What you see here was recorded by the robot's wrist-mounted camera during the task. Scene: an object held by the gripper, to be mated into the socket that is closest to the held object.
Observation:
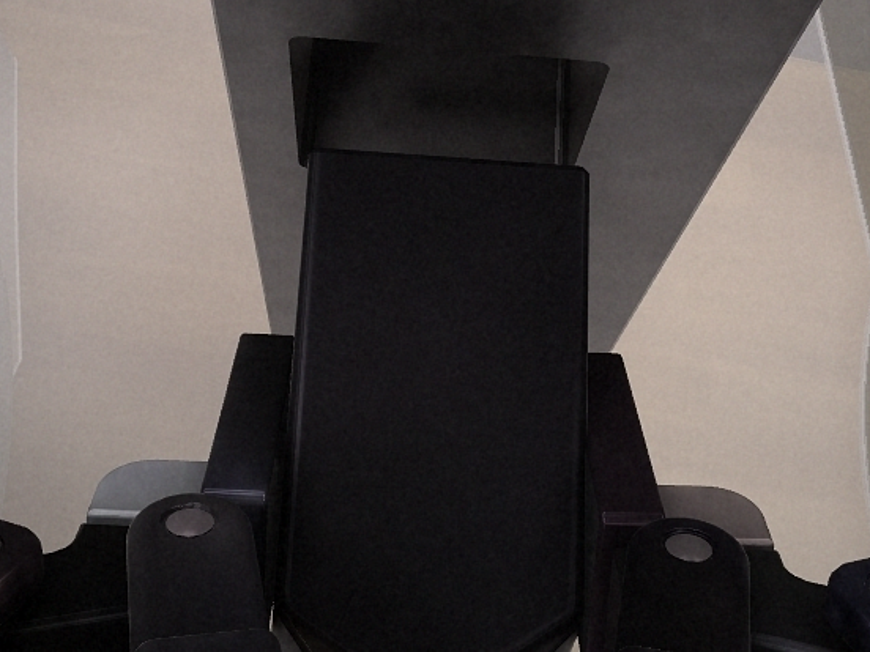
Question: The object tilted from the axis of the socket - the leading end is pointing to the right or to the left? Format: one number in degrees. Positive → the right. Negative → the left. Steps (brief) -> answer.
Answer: Leading end at (437, 187)
50 mm back along its center line: (418, 584)
If it were straight, that would be at (409, 581)
The difference has a component of 9.6 px to the right
At about 8.4 px/mm, that's 9.6 / 8.4 = 1.1 mm
Its tail end leans asin(1.1 / 50) = 1° that way, so its leading end points to the left
Answer: -1
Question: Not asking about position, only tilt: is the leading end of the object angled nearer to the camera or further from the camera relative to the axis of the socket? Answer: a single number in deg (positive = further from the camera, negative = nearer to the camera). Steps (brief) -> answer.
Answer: If it were straight, the object would be seen about 67° from end-on
It's seen about 77° from end-on
Its tail end leans 77 - 67 = 10° further from the camera, so its leading end points nearer to the camera
Answer: -10
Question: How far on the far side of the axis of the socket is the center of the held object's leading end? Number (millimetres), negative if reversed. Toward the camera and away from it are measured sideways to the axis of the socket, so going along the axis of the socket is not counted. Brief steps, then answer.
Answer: Leading end at (437, 187), socket at (440, 120)
Gap along the axis ≈ 6.1 mm
Pushed straight in, it lands at (440, 144)
Its miss has a component of 24.3 px further from the camera
Scale that way ≈ 3.33 px/mm
Offset = 24.3 / 3.33 = 7.3 mm
Answer: 7.3
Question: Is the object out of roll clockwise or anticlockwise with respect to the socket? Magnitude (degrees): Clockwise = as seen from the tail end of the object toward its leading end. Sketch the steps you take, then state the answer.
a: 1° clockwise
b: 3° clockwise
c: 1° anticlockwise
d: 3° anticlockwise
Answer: Across its leading end, its midline runs from (307, 178) to (564, 195)
Matched to the socket, that would run from (307, 180) to (565, 194)
So it's rolled about 3° clockwise
Answer: b
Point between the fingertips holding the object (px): (427, 411)
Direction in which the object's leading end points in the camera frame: [0.04, -0.97, 0.23]
